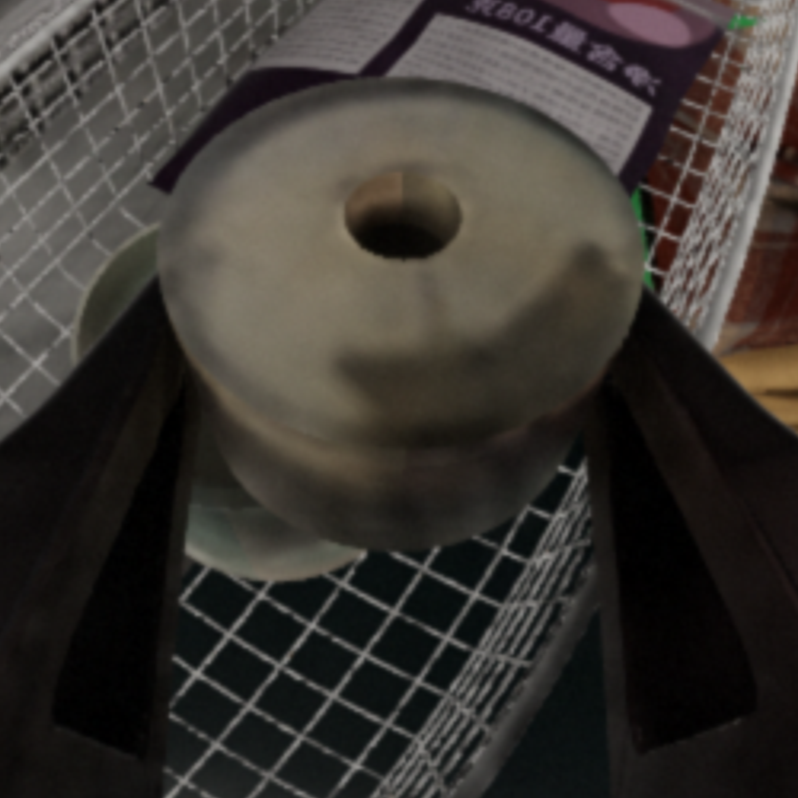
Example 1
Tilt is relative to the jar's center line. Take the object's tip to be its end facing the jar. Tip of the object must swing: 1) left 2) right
2

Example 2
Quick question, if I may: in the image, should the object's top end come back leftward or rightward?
It should come back 3° leftward.

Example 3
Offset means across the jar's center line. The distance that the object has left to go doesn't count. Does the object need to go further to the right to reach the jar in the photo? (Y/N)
N

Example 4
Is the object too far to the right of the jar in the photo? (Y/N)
Y

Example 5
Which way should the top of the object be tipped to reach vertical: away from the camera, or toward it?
toward

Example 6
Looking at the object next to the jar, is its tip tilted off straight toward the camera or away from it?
Its tip is tilted off toward the camera.

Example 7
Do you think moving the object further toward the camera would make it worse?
Yes

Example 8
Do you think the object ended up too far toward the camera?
Yes
